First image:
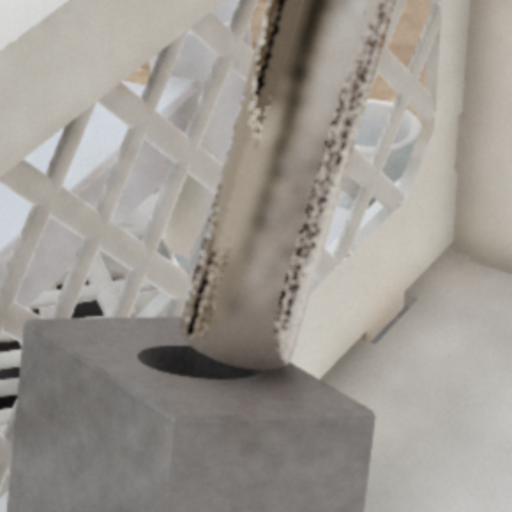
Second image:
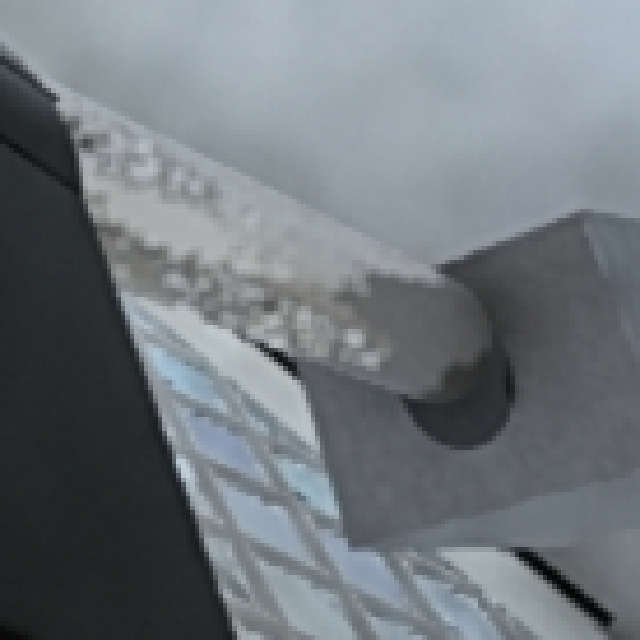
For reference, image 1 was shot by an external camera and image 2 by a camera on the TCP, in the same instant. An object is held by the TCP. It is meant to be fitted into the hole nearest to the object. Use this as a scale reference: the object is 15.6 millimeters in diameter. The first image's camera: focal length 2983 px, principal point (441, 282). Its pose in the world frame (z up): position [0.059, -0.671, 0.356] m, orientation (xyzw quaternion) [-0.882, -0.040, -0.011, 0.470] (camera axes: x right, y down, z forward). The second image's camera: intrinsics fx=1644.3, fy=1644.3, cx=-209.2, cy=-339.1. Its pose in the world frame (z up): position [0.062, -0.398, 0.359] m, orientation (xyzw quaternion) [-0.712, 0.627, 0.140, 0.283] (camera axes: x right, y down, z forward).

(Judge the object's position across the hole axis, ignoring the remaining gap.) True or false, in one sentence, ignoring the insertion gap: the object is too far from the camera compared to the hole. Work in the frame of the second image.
True, it is too far from the camera.

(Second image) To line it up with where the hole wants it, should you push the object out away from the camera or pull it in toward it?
Pull in

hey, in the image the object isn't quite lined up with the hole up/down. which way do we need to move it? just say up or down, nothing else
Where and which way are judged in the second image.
down

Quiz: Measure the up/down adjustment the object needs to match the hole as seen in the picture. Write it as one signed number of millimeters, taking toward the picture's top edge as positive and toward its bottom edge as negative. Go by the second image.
-4.6 mm

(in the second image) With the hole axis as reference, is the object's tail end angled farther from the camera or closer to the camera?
Closer

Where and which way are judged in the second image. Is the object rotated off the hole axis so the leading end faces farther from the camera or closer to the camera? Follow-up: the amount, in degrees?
Farther, 12°

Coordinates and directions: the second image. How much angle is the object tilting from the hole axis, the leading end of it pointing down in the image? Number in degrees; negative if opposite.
7

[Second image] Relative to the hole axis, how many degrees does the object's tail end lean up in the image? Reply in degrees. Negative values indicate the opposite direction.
7
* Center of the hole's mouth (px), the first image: (200, 362)
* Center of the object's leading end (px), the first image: (235, 341)
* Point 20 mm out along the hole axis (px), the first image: (216, 215)
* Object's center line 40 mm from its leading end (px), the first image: (313, 67)
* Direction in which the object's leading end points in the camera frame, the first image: [-0.27, 0.88, 0.38]
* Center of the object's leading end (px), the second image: (429, 336)
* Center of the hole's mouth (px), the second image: (453, 377)
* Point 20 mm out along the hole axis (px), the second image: (354, 369)
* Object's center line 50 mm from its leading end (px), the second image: (243, 256)
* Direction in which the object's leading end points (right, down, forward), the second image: [0.65, 0.43, 0.63]
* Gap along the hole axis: 2.9 mm
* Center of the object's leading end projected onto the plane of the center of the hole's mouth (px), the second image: (443, 337)
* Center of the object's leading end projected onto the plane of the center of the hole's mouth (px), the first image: (233, 362)
